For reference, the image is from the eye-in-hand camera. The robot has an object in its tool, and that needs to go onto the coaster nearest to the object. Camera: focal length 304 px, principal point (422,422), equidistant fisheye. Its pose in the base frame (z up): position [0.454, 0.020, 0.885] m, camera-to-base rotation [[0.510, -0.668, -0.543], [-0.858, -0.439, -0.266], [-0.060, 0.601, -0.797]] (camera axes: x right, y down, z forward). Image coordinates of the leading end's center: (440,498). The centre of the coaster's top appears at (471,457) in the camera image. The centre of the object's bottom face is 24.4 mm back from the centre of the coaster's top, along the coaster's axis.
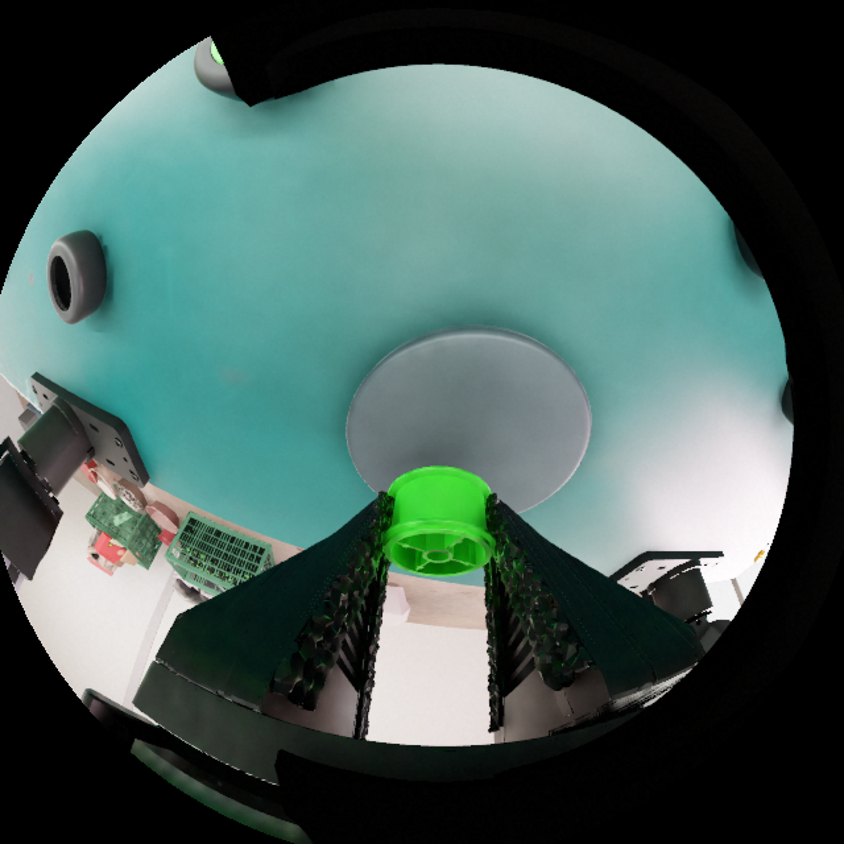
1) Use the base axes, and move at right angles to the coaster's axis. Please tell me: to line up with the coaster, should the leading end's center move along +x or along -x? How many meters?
+x, 0.003 m
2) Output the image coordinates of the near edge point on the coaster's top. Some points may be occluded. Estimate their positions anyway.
(471,367)
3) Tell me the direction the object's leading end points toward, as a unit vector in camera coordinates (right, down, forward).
[0.07, -0.62, 0.78]
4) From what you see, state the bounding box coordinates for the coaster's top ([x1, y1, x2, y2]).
[373, 367, 567, 514]
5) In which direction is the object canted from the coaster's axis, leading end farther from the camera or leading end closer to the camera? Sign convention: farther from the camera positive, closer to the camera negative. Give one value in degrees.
-1
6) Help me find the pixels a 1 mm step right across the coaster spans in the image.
2.5
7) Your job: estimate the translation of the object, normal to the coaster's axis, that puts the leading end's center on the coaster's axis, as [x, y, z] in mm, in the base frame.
[3.1, -12.6, 0.0]
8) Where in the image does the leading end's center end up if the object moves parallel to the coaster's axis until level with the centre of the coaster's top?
(441,449)
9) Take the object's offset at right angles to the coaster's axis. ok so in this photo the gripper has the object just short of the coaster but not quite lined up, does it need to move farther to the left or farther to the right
farther to the right
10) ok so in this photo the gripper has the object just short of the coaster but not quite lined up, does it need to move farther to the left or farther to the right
farther to the right
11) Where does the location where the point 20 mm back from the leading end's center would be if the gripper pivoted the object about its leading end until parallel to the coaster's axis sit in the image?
(438,550)
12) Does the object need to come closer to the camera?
No.
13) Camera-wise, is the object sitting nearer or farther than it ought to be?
nearer
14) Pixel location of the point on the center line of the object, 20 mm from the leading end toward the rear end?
(437,551)
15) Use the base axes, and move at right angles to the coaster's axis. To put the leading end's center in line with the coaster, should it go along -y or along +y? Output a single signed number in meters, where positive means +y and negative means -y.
-0.013
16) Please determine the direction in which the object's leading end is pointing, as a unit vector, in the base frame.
[0.02, 0.00, -1.00]
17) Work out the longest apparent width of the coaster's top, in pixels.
194 px
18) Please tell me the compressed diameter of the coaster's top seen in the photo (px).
146 px
